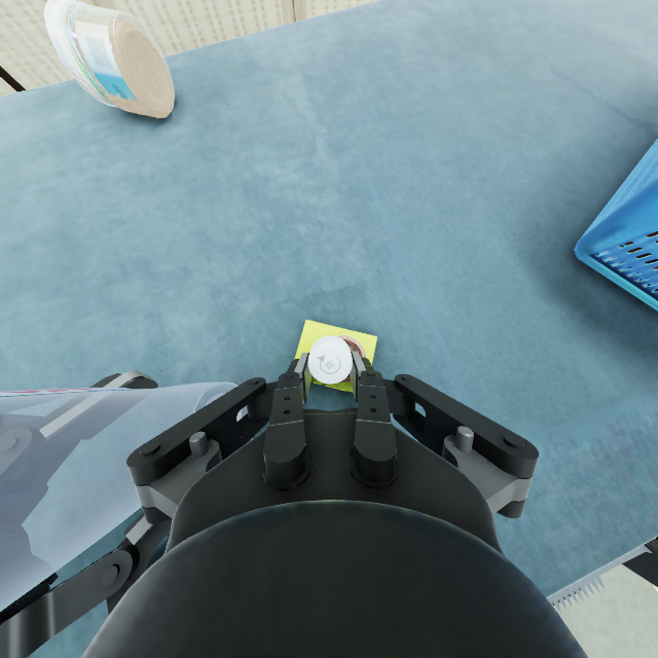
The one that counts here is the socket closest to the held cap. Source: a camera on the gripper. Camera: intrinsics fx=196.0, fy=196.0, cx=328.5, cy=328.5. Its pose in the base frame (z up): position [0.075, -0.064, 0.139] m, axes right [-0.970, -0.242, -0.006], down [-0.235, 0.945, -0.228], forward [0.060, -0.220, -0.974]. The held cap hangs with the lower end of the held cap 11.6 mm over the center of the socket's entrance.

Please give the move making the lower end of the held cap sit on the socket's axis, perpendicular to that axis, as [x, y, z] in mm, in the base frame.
[-10.9, -1.0, 0.0]
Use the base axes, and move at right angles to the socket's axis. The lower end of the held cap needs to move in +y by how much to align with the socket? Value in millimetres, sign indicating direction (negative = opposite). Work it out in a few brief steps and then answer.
Move right ≈ 10.8 mm, along [-0.97, -0.24, 0.00]
Move down in the image ≈ 1.7 mm, along [-0.24, 0.97, 0.00]
y: 10.8 × -0.24 + 1.7 × 0.97 = -0.9 mm
=> -0.9
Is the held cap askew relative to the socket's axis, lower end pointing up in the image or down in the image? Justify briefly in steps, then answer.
Lower end at [330, 354]
10 mm back along its center line: [330, 359]
If it were straight, that would be at [330, 353]
The difference has a component of 6.0 px down in the image
At about 1.37 px/mm, that's 6.0 / 1.37 = 4.4 mm
Its rear end leans asin(4.4 / 10) = 26° that way, so its lower end points up in the image
=> up
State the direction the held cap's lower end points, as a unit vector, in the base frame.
[0.10, -0.43, -0.90]
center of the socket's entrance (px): [343, 358]
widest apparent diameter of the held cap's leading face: 40 px
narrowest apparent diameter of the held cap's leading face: 38 px
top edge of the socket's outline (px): [342, 339]
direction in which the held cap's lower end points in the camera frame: [0.01, -0.22, 0.97]
